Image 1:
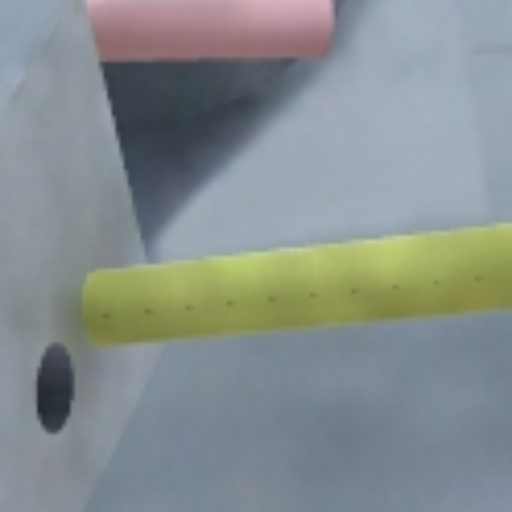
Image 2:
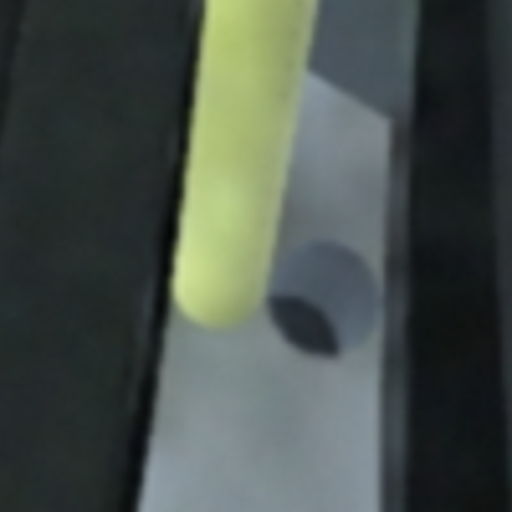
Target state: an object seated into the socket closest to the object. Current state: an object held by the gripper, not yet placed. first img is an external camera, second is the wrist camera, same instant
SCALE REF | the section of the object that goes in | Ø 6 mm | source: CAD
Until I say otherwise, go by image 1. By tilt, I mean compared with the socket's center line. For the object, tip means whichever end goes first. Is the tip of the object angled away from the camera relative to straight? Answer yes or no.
no
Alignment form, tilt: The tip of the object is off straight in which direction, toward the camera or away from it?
The tip is off straight by 1.7° toward the camera.
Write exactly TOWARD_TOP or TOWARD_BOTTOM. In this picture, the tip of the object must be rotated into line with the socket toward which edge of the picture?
TOWARD_TOP
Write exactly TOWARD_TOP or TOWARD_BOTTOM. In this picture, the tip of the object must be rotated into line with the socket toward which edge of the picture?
TOWARD_TOP
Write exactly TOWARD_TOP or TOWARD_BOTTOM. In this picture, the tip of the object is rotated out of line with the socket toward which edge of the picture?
TOWARD_BOTTOM
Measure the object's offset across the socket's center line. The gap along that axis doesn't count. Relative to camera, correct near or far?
Near
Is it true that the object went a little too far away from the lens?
Yes
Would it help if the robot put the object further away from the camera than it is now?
No
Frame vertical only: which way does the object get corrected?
Toward the bottom
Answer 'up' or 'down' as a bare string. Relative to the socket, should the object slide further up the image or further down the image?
down
